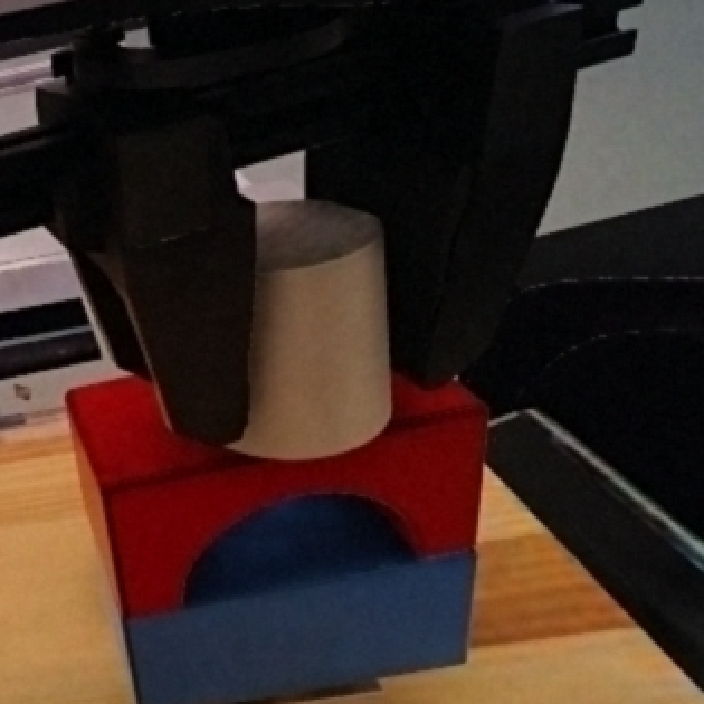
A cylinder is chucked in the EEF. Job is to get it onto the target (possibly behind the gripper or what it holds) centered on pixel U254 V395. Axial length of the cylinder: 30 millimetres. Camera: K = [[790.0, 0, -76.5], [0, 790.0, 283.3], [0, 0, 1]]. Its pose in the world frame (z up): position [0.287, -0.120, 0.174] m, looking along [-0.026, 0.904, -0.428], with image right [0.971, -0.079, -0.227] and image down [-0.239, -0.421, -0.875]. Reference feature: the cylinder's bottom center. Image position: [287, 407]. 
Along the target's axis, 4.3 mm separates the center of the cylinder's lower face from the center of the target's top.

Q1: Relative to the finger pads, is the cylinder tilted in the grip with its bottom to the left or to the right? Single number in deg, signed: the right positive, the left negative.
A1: 0

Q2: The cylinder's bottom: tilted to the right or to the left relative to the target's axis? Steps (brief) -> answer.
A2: Bottom at [287, 407]
20 mm back along its center line: [275, 291]
If it were straight, that would be at [282, 296]
The difference has a component of 7.0 px to the left
At about 7.48 px/mm, that's 7.0 / 7.48 = 0.9 mm
Its back end leans asin(0.9 / 20) = 3° that way, so its bottom points to the right
=> Right

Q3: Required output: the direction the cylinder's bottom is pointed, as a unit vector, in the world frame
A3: [0.01, -0.10, -1.00]

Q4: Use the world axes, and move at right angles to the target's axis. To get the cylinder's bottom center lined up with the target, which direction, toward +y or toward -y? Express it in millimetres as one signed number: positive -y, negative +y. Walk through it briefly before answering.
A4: Move to the right ≈ -4.8 mm, along [0.91, -0.41, 0.00]
Move away from the viewer ≈ 9.0 mm, along [0.41, 0.91, 0.00]
y: -4.8 × -0.41 + 9.0 × 0.91 = 10.2 mm
=> -10.2

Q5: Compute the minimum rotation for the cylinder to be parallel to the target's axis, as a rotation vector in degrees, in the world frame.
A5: [5, 1, 0]

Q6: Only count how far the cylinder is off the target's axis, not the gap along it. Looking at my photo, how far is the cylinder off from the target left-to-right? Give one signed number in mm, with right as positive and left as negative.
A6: +4.8 mm

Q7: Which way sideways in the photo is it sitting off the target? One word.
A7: right

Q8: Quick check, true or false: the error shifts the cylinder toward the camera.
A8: True

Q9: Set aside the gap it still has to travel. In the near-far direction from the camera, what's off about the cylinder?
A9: It's too near the camera.

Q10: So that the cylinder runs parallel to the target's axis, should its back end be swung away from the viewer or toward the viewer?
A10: Toward

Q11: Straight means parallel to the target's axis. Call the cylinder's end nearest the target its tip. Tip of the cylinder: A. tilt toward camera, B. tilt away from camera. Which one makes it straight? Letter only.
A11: B

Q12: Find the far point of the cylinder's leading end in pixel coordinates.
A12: [283, 363]

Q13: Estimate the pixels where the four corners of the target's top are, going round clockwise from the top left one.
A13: [62, 387], [382, 315], [494, 405], [101, 490]

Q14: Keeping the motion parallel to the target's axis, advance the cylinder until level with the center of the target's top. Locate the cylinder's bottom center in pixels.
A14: [287, 429]

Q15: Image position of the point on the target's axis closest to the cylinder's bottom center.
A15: [253, 374]
